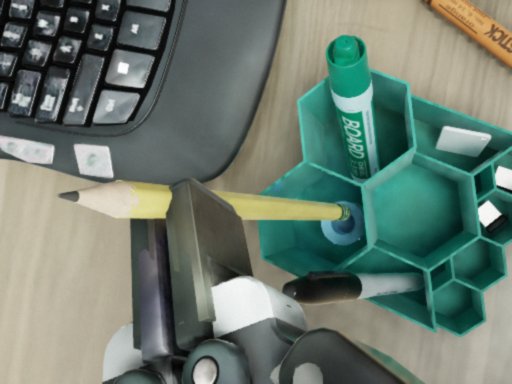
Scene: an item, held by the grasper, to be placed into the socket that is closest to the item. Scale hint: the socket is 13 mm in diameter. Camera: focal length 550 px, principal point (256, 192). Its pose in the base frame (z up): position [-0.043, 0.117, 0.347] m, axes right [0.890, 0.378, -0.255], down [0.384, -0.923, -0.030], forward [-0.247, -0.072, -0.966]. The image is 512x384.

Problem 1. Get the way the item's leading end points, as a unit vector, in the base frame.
[0.16, 0.05, -0.99]

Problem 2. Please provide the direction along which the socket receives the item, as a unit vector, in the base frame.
[0.00, 0.00, -1.00]

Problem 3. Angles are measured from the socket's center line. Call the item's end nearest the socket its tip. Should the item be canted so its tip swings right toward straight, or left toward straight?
Left

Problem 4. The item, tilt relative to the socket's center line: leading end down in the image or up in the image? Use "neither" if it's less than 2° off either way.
neither

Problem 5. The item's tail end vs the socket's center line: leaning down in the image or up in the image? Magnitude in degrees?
Up, 1°

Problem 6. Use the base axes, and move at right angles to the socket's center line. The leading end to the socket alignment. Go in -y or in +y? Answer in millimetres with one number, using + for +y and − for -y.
-7.6

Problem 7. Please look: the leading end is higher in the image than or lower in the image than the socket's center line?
Higher

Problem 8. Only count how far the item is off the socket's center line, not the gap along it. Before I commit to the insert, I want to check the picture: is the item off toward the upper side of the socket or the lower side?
It's off toward the upper side in the picture.

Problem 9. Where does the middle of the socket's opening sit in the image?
(342, 223)

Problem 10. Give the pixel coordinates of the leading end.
(343, 212)

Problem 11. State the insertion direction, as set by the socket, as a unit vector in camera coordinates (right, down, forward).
[0.26, 0.03, 0.97]

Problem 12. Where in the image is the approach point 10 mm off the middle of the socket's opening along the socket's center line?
(341, 223)

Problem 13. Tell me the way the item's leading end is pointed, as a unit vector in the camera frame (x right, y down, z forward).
[0.41, 0.05, 0.91]

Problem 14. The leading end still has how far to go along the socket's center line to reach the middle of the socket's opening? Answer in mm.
Unclear when looking along the axis: probably 31 to 63 mm. A side view would settle it.

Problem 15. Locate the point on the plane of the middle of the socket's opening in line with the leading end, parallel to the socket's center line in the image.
(352, 212)

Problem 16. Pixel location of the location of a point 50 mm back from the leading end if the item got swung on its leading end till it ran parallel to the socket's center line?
(329, 213)
